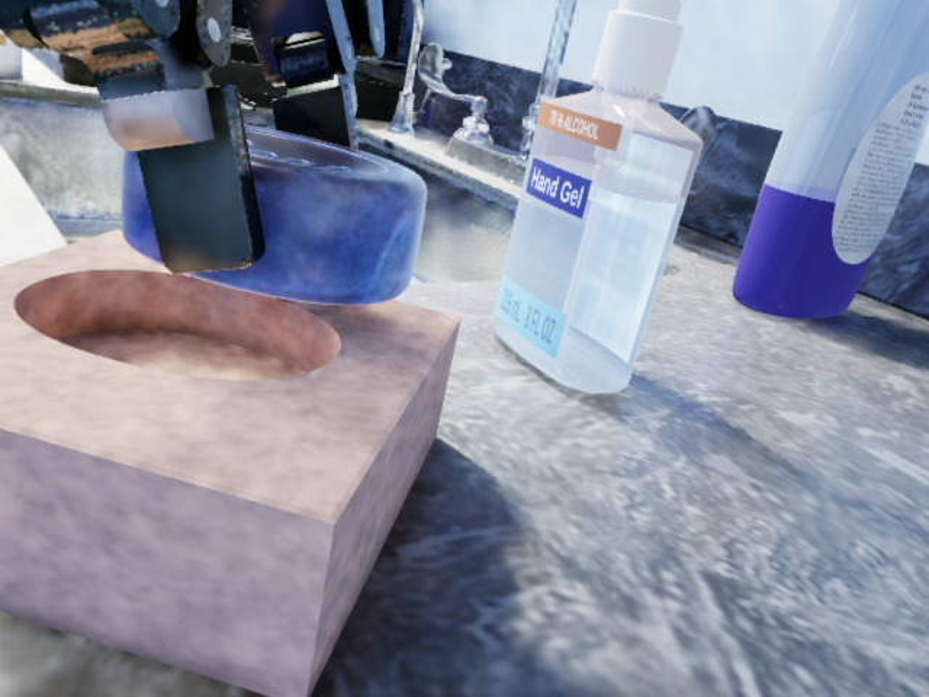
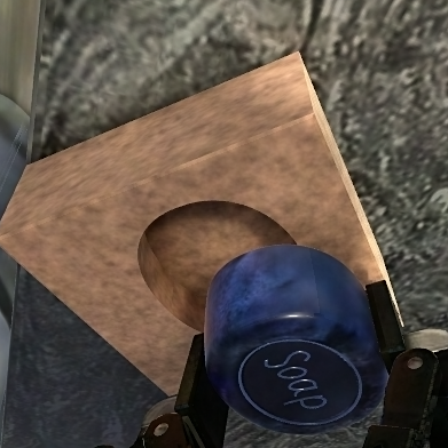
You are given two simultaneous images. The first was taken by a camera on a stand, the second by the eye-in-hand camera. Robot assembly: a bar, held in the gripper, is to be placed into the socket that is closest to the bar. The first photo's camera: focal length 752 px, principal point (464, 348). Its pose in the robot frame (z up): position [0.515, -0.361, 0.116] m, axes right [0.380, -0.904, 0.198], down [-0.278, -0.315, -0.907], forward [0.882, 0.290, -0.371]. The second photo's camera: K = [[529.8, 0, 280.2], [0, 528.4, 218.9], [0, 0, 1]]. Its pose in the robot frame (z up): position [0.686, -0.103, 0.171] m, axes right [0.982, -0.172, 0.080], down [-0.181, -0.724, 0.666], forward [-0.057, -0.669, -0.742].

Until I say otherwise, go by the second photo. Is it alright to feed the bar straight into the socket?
No. Shift the bar 21.6 mm to the left and 4.9 mm toward the viewer. Then guide it straight in.
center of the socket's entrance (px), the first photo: (184, 318)
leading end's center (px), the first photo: (269, 260)
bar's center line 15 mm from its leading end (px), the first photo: (276, 204)
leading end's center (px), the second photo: (292, 312)
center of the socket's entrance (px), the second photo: (229, 279)
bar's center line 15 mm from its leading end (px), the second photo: (297, 348)
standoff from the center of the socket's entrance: 13.3 mm
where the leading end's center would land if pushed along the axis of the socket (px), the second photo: (289, 284)
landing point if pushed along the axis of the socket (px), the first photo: (264, 308)
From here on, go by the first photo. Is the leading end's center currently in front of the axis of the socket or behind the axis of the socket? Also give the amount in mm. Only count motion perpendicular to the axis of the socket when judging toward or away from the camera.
behind, 11.4 mm
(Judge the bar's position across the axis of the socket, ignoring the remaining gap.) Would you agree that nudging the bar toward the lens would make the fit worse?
No
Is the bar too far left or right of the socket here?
right
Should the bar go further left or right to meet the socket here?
left
